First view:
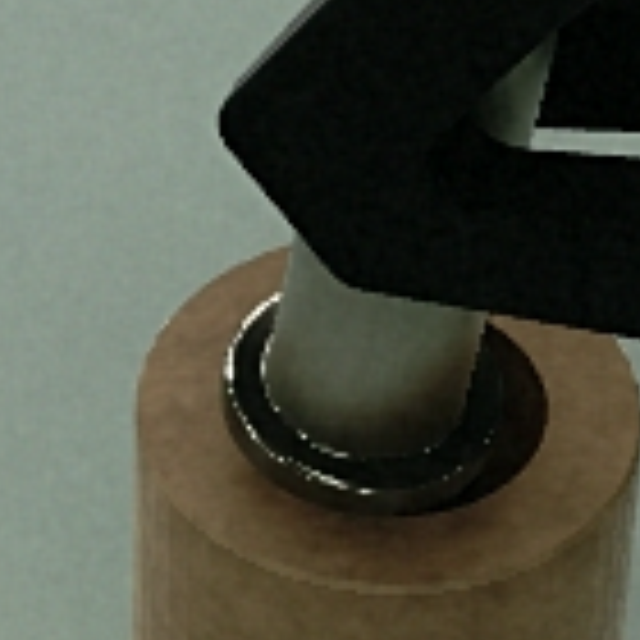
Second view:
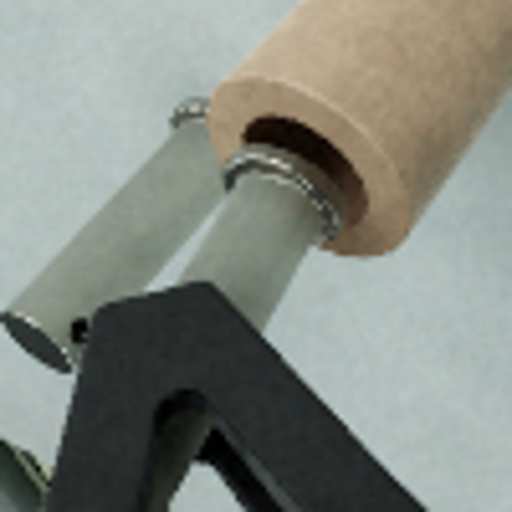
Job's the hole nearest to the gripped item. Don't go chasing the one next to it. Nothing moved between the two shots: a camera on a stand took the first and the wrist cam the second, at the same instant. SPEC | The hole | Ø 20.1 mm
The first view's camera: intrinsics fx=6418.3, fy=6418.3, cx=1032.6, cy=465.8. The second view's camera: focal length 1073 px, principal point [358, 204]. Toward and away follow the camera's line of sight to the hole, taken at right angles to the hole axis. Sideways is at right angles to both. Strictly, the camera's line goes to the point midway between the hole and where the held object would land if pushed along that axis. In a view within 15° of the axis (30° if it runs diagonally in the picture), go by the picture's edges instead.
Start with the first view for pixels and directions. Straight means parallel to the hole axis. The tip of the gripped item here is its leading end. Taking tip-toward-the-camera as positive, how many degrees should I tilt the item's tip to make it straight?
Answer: 5.2 degrees
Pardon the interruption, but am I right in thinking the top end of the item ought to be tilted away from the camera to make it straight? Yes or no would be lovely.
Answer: Yes
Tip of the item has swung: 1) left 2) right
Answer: 1
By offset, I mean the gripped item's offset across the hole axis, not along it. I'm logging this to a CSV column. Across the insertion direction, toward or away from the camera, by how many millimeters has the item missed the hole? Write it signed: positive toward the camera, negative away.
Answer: 2.2
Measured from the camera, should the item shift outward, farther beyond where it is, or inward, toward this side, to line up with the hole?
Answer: Outward
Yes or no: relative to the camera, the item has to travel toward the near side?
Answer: No
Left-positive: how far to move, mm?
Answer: -2.1 mm
